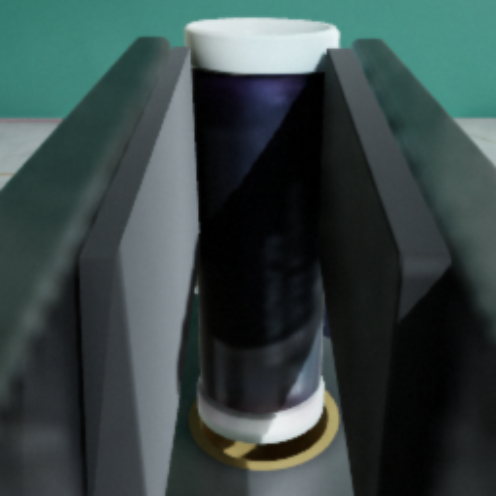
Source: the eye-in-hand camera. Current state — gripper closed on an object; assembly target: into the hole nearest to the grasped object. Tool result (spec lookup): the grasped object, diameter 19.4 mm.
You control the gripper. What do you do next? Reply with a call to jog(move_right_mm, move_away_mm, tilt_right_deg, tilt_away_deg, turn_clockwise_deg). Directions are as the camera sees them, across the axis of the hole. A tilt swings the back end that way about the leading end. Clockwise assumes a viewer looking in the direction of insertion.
jog(0.5, 0.2, 0, -4, 0)
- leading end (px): (260, 405)
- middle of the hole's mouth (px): (264, 414)
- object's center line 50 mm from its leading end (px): (261, 83)
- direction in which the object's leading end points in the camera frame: [-0.02, 0.92, 0.39]
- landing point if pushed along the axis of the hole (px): (260, 415)
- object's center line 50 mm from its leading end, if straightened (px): (261, 90)
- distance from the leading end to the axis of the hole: 0.6 mm
